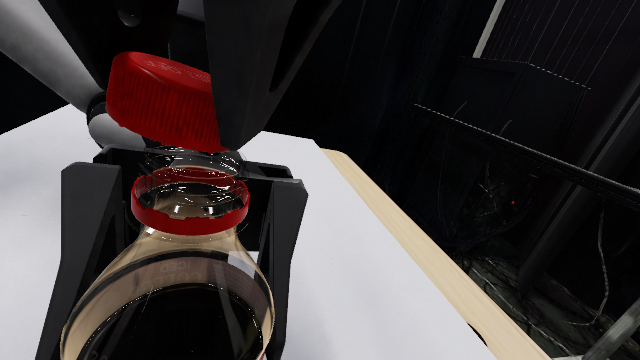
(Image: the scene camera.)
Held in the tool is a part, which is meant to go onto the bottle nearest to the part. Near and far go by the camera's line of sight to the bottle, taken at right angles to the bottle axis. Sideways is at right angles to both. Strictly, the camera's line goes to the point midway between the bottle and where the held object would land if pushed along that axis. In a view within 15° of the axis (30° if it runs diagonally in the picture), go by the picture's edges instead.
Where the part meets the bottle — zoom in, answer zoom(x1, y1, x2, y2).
zoom(80, 10, 320, 250)
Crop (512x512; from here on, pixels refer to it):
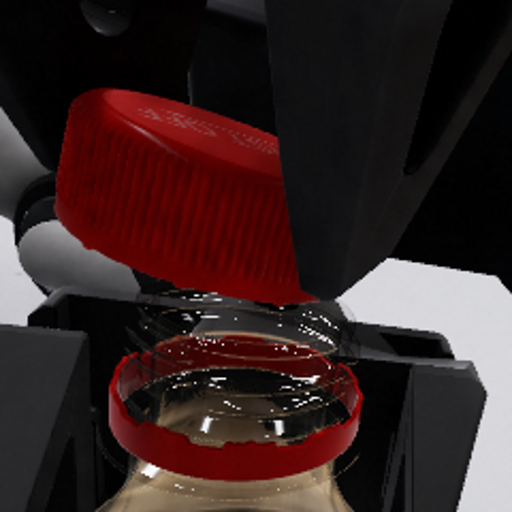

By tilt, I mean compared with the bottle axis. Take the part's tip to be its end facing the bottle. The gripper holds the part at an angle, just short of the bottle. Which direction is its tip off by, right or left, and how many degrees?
Left, 8.6 degrees
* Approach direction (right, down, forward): [-0.26, 0.89, 0.38]
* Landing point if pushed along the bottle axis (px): (211, 302)
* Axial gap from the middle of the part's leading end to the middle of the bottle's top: 6.9 mm
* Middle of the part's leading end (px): (215, 247)
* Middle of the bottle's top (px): (254, 304)
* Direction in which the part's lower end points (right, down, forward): [-0.40, 0.85, 0.33]
